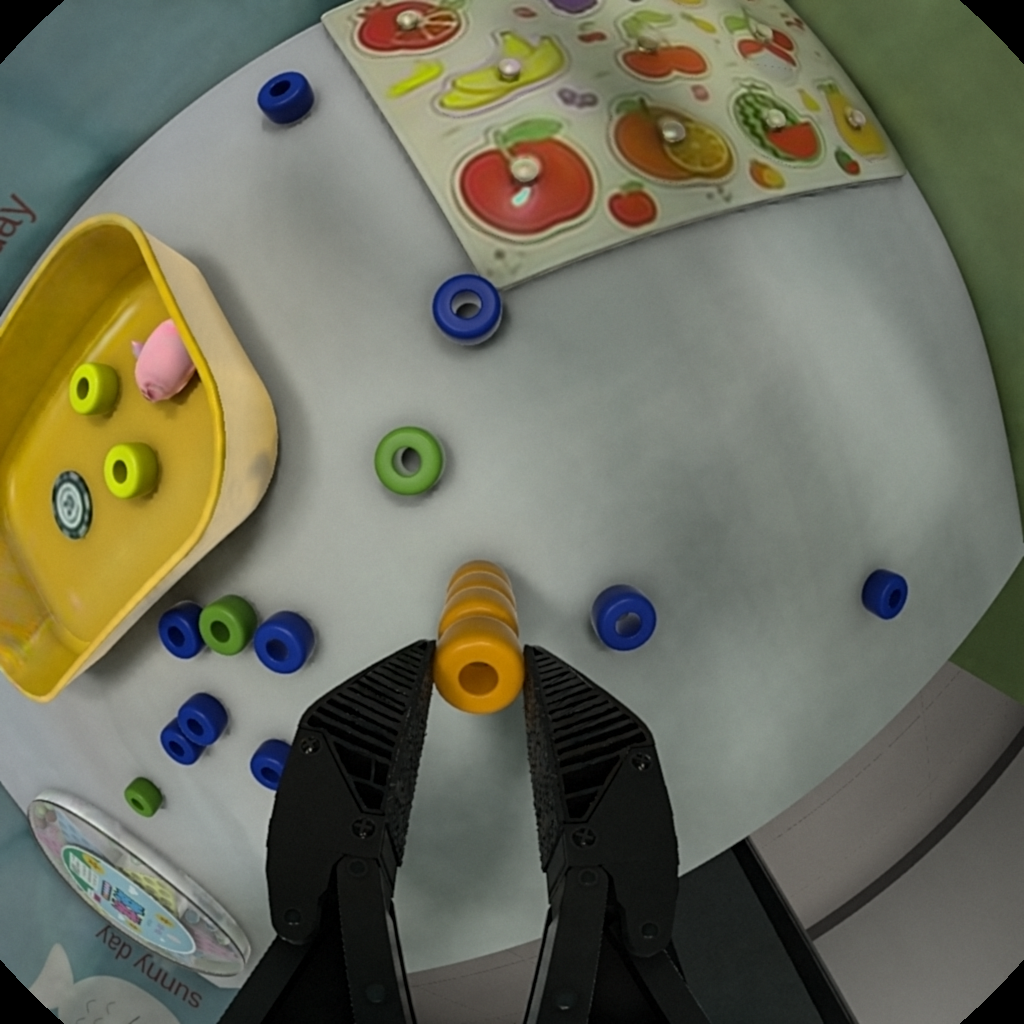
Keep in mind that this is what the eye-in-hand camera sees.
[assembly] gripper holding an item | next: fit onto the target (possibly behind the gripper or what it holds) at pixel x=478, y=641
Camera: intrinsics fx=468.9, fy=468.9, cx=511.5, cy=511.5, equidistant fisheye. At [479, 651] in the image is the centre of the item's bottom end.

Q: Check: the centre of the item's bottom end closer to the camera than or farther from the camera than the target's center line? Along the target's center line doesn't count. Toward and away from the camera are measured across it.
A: Farther
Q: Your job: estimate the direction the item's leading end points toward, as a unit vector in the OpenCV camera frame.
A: [-0.05, -0.16, 0.99]
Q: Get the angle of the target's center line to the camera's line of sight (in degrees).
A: 26°
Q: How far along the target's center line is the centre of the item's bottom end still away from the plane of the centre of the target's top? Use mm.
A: 2 mm
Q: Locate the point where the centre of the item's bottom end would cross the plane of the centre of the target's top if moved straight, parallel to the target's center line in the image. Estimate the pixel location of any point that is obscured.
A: [479, 648]
